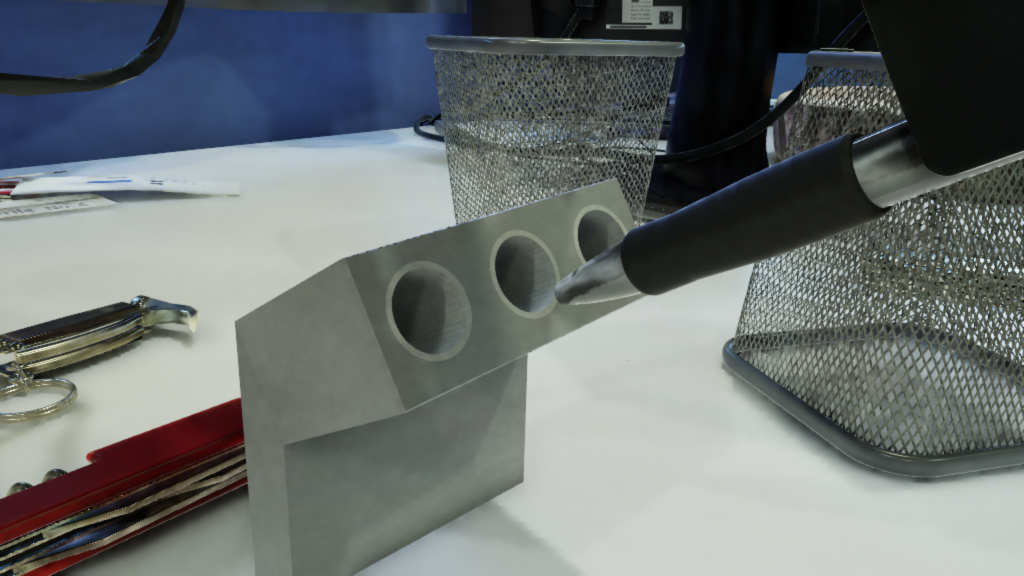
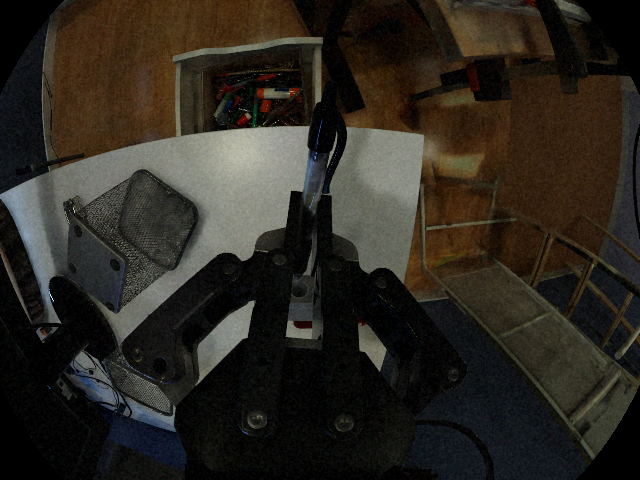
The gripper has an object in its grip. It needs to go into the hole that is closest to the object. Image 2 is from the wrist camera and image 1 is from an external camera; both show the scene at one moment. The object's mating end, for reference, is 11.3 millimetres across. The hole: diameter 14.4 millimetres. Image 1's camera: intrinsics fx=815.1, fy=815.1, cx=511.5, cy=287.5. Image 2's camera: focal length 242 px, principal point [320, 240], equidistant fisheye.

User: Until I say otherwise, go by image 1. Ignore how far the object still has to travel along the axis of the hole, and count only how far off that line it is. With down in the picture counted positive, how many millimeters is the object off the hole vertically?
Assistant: 6 mm
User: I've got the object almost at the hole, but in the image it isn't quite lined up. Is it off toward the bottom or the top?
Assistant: bottom
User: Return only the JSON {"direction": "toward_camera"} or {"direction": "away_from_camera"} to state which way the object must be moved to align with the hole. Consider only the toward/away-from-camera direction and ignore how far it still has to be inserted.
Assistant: {"direction": "toward_camera"}
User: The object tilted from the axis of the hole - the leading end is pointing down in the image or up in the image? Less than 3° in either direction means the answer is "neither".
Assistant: neither
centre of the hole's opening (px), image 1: [526, 273]
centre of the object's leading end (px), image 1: [563, 293]
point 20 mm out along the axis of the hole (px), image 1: [605, 240]
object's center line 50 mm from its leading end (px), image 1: [819, 195]
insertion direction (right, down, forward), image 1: [-0.63, 0.25, 0.73]
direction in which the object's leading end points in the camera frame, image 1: [-0.63, 0.26, 0.73]
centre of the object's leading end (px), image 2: [297, 279]
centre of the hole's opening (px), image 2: [298, 289]
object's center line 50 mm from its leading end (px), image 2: [303, 241]
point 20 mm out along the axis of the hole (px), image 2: [300, 277]
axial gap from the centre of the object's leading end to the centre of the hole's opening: 5 mm
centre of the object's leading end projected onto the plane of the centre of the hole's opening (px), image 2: [296, 282]
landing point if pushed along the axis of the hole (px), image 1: [543, 300]
